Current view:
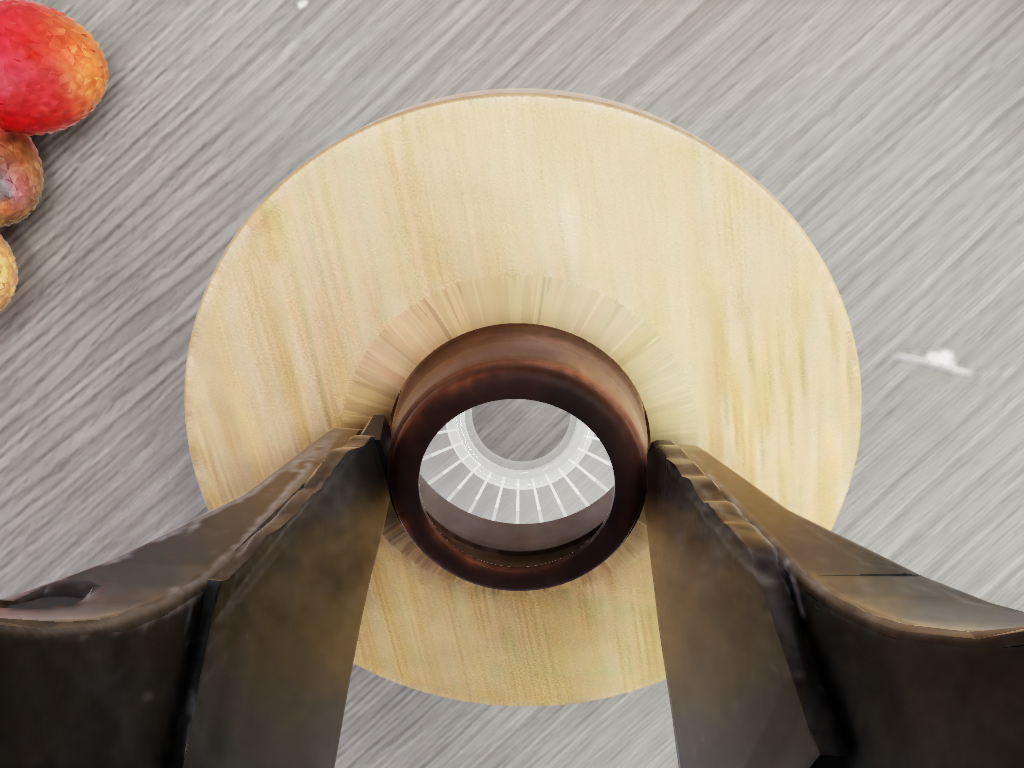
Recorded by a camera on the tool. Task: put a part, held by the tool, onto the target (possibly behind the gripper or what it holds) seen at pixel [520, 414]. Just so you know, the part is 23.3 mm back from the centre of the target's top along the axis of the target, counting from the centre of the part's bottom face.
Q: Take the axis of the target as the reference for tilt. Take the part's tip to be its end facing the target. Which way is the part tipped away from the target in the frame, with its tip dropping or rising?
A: rising
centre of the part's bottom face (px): [520, 418]
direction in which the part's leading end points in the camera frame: [0.03, -0.39, 0.92]
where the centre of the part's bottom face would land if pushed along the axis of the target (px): [521, 413]
